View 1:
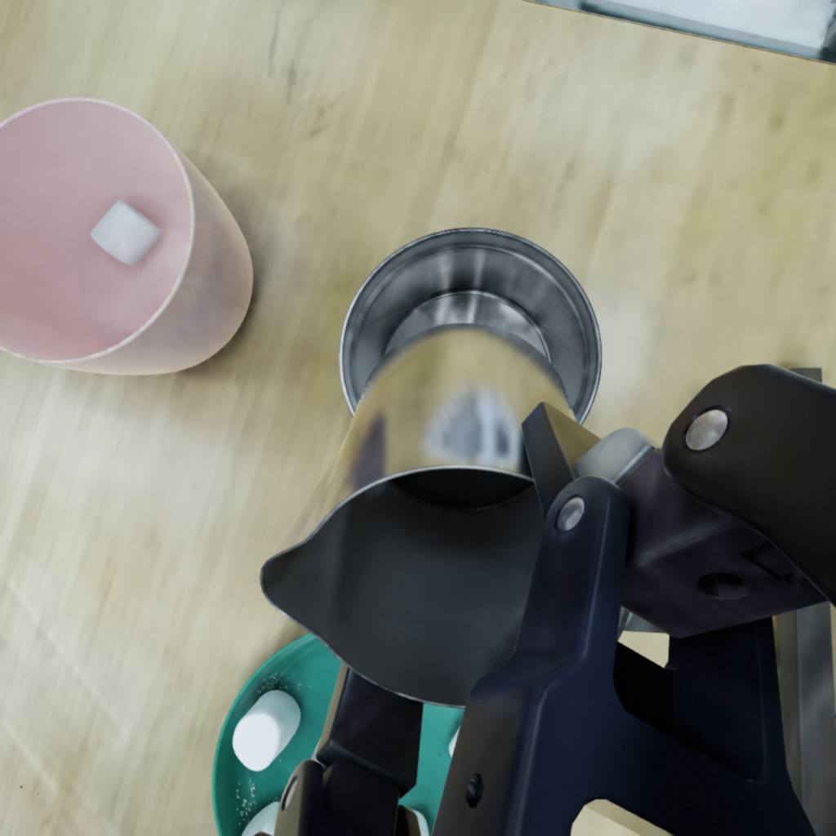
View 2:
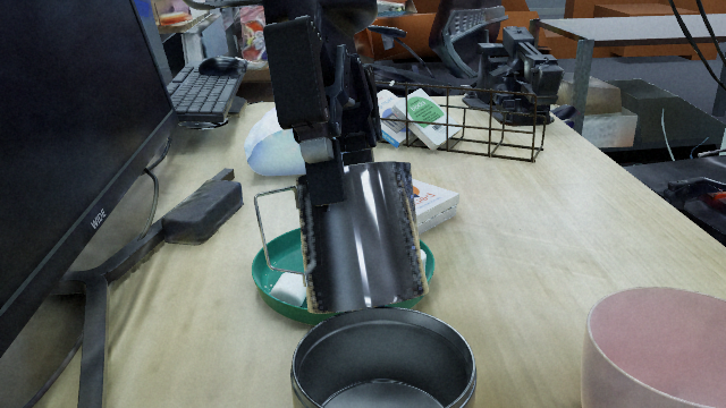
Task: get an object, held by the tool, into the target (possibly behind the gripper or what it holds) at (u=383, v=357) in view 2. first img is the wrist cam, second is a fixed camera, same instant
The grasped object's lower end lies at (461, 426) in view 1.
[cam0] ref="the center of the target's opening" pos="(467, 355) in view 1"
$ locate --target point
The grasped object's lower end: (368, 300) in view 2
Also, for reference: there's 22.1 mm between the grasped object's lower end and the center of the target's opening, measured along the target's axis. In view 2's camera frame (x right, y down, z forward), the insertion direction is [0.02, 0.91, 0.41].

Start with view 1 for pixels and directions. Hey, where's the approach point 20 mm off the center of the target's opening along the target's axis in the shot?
(468, 346)

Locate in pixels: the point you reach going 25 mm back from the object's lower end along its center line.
(461, 459)

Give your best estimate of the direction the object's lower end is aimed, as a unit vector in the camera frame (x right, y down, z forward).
[0.09, -0.43, 0.90]

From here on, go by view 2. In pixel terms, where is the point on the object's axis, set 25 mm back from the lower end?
(362, 262)

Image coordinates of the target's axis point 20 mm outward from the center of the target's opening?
(382, 330)

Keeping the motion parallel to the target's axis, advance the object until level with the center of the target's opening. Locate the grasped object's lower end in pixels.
(369, 328)

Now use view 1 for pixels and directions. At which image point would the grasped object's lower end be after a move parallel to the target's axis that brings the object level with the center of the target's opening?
(461, 427)

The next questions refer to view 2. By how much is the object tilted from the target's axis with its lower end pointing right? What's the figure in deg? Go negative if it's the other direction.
9

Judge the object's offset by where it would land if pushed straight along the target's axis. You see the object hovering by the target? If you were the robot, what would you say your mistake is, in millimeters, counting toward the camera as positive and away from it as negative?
-29.9 mm

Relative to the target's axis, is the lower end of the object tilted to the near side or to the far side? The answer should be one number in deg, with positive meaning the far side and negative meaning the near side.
-27
